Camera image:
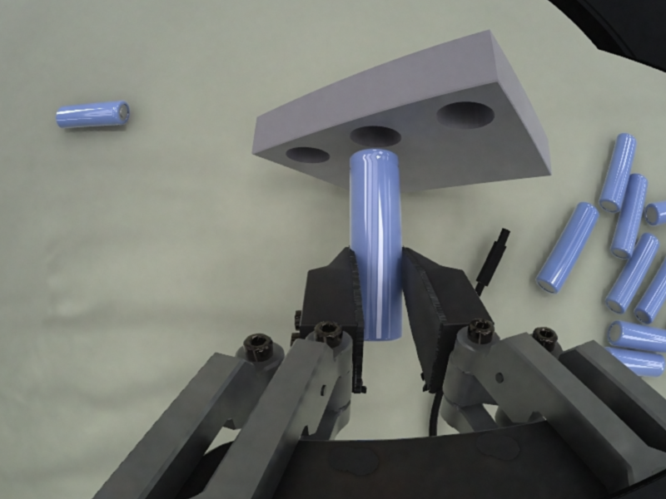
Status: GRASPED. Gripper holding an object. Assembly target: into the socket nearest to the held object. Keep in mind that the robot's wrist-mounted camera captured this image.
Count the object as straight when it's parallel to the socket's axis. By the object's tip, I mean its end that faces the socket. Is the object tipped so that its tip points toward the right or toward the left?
Its tip points toward the left.
